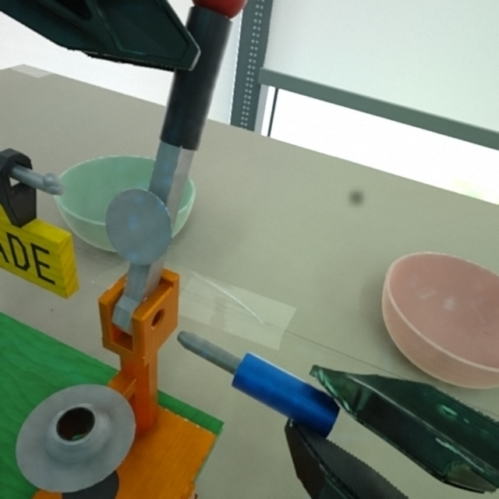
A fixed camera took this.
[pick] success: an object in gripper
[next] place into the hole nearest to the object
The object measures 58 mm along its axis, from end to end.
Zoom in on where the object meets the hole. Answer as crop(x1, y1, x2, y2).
crop(120, 280, 260, 420)
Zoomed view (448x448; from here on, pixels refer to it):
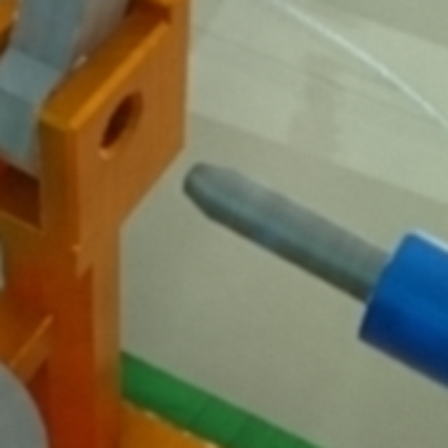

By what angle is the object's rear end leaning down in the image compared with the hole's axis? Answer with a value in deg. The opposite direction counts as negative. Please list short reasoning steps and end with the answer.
Leading end at (190, 176)
30 mm back along its center line: (433, 308)
If it were straight, that would be at (440, 292)
The difference has a component of 17.1 px down in the image
At about 9.92 px/mm, that's 17.1 / 9.92 = 1.7 mm
Its rear end leans asin(1.7 / 30) = 3° that way, so its leading end points up in the image
So: 3

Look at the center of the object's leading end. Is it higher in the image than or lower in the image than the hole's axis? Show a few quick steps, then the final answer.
Leading end at (190, 176), hole at (121, 124)
Gap along the axis ≈ 9.0 mm
Pushed straight in, it lands at (119, 143)
Its miss has a component of 18.6 px down in the image
Scale that way ≈ 9.34 px/mm
Offset = 18.6 / 9.34 = 2.0 mm
So: lower

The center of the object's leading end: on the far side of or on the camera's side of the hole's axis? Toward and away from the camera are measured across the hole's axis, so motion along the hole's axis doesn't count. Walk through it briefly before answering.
Leading end at (190, 176), hole at (121, 124)
Gap along the axis ≈ 9.0 mm
Pushed straight in, it lands at (119, 143)
Its miss has a component of 6.6 px away from the camera
Scale that way ≈ 3.19 px/mm
Offset = 6.6 / 3.19 = 2.1 mm
So: far side
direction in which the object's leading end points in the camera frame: [-0.88, -0.41, 0.24]
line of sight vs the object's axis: 73°
